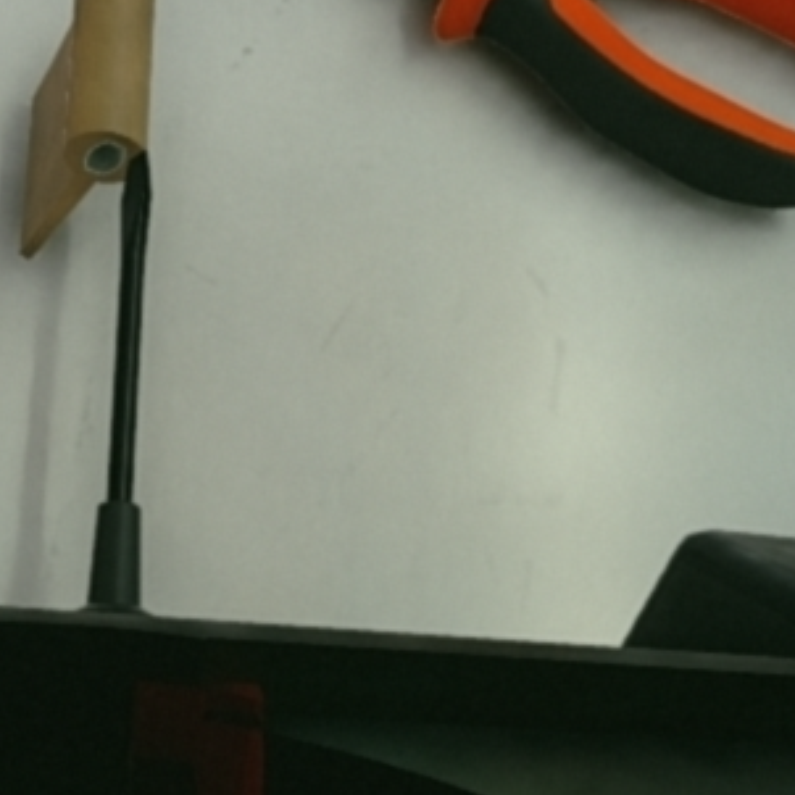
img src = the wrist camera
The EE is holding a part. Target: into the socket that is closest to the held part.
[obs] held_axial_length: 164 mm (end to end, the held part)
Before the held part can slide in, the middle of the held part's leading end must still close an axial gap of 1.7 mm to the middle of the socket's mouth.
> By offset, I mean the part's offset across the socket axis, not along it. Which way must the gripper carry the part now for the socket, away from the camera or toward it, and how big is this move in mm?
Away from the camera, 3.9 mm.

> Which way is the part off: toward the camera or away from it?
Toward the camera, 3.9 mm.
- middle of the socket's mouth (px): [104, 158]

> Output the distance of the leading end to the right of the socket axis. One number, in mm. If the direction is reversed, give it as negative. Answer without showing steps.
6.3
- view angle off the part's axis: 54°
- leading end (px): [138, 156]

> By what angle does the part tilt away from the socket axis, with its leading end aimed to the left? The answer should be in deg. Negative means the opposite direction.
0
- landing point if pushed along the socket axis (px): [138, 147]
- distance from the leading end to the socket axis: 7.4 mm
